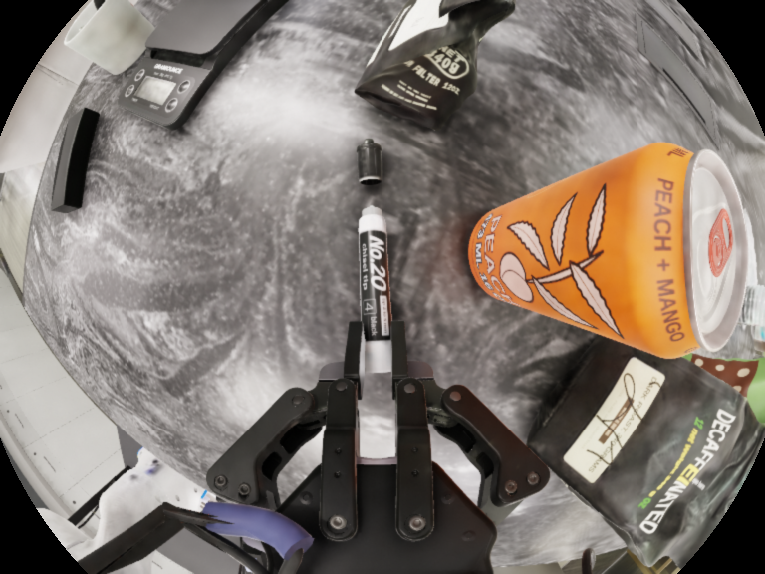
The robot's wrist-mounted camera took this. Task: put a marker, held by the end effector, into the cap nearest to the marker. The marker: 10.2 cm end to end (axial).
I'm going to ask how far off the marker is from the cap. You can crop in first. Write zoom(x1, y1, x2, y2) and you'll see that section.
zoom(290, 140, 420, 270)
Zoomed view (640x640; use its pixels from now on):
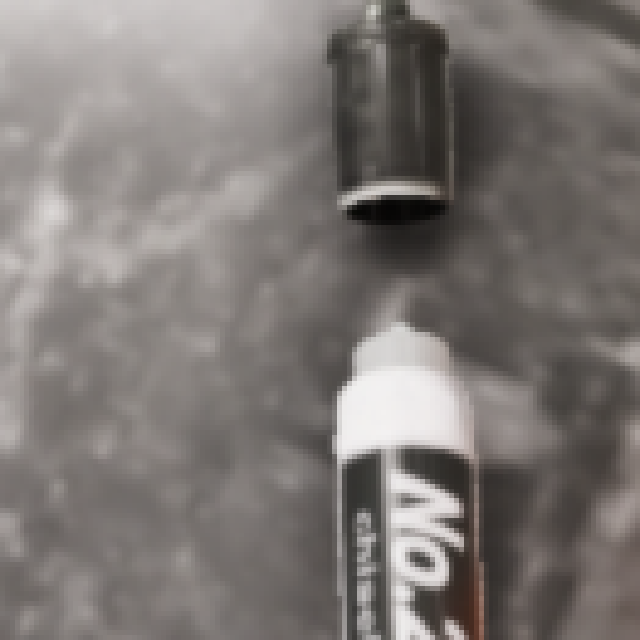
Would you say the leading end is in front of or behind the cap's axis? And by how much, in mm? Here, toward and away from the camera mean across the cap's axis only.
Can't tell exactly from this view: probably between 4.0 mm in front and 6.0 mm behind. A closer look or another angle would help.
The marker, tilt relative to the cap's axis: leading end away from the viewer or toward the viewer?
away
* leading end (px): (400, 325)
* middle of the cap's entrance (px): (396, 210)
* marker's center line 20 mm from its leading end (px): (406, 463)
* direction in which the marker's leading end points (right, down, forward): [-0.05, -0.98, 0.21]
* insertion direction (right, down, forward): [-0.05, -0.99, -0.09]
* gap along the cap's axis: 15.9 mm
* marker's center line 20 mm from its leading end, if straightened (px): (408, 475)
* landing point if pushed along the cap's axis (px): (394, 210)
